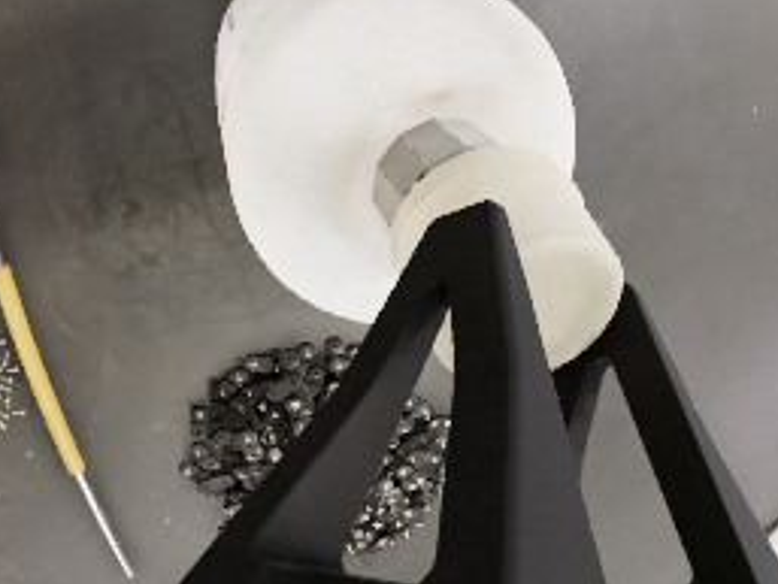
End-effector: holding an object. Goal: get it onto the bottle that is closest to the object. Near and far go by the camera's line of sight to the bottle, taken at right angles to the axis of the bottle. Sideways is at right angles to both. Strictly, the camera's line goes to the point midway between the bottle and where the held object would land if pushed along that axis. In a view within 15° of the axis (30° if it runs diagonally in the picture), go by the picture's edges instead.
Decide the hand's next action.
Tilt the object's tail end 11° right and 9° toward the camera, pivoting on its leading end. Then guide it straight on.
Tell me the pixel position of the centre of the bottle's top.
[472, 219]
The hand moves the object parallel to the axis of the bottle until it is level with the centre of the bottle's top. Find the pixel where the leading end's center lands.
[473, 217]
